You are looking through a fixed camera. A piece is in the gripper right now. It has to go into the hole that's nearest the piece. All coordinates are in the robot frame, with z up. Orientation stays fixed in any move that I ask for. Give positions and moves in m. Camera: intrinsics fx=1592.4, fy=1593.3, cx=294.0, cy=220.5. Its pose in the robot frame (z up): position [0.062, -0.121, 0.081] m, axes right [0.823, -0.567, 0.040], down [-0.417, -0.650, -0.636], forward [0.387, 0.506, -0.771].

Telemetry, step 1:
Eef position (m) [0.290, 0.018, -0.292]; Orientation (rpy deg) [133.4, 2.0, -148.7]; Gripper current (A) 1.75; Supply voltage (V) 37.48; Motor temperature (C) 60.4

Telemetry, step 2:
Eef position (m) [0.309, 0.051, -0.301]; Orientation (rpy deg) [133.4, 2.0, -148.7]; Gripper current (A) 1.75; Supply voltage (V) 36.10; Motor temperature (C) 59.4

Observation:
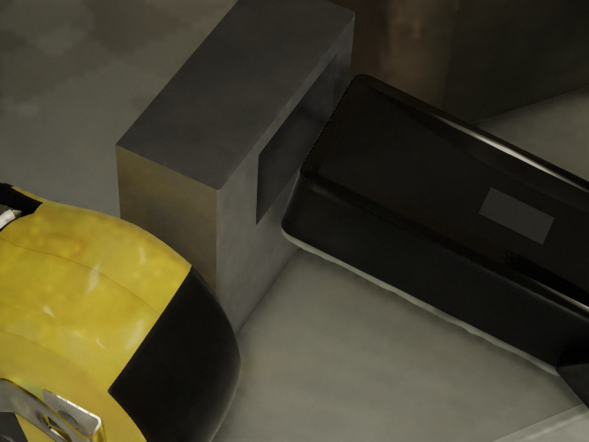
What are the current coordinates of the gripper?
[0.309, 0.051, -0.301]
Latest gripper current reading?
1.75 A
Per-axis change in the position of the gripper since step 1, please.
[0.019, 0.033, -0.009]
